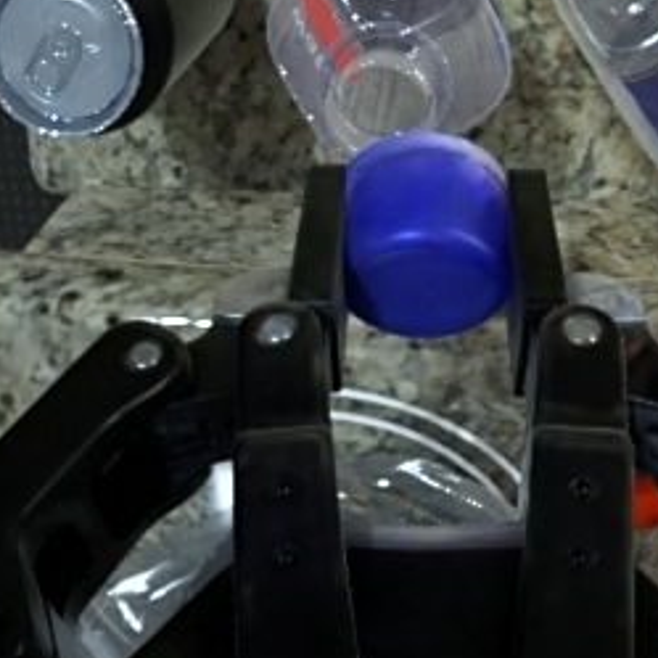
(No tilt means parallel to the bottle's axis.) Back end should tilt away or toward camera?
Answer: toward
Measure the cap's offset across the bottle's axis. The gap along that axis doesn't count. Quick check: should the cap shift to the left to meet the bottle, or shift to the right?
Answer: It should shift to the left.
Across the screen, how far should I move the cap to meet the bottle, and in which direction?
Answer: 9.8 mm to the left
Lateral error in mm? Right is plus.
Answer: 9.8 mm
